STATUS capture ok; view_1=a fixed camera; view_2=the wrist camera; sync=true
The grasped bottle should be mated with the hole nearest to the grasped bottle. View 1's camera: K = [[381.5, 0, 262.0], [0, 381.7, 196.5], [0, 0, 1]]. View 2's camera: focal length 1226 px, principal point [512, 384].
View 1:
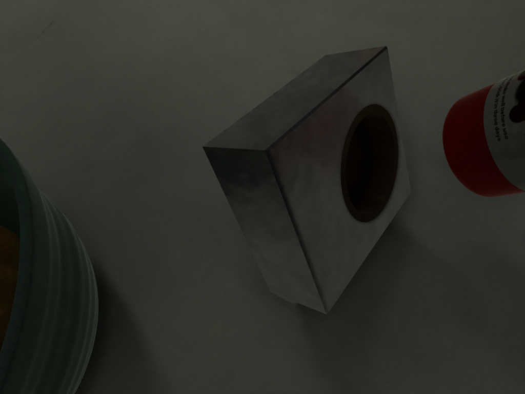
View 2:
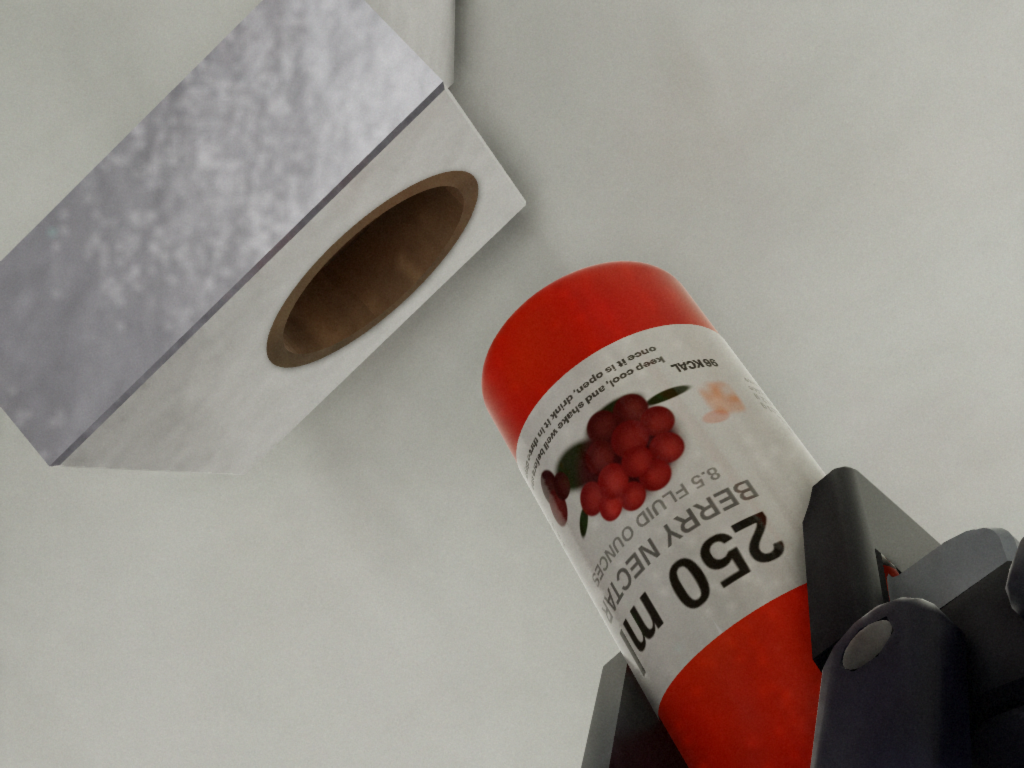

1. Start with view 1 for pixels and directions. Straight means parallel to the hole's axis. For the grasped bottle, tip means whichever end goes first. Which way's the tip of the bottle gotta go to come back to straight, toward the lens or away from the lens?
Toward
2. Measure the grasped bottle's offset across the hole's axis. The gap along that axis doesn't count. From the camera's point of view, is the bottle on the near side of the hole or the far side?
The far side.
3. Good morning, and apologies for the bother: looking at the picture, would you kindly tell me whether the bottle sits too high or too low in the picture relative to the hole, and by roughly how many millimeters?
Too high, by 6.8 mm
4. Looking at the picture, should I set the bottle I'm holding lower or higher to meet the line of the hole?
lower
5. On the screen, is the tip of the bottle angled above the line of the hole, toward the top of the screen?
No
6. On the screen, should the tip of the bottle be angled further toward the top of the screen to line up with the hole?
Yes
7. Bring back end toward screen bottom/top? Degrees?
Toward screen bottom, 17°
